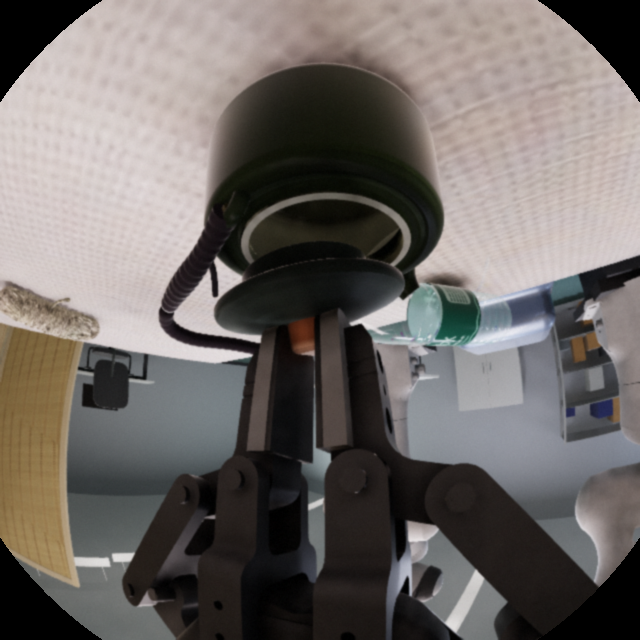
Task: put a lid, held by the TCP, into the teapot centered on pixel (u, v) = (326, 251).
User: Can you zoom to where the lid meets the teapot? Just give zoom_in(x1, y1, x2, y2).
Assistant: zoom_in(140, 100, 450, 410)
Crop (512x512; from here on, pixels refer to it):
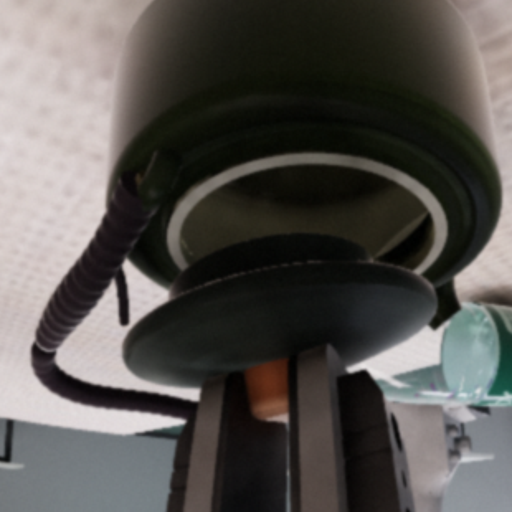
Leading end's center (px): (271, 286)
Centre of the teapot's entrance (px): (308, 250)
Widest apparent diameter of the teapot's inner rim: 257 px
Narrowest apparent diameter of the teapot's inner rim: 138 px
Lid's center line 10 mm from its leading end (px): (280, 332)
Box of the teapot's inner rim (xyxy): [179, 165, 435, 303]
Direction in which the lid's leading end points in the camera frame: [-0.19, -0.95, 0.23]
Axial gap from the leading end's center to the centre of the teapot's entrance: 8.4 mm
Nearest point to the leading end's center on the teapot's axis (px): (309, 285)
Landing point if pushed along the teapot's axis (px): (271, 251)

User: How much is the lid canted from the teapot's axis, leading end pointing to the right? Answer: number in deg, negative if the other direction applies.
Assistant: -9

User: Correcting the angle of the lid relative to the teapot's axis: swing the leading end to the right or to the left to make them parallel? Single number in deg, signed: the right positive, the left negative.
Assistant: 9

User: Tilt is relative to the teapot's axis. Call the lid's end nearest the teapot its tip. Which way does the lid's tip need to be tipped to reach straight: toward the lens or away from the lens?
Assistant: Away from the lens, by 3°.

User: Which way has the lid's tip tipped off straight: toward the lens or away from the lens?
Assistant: Toward the lens, by 3°.
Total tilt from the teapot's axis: 10°
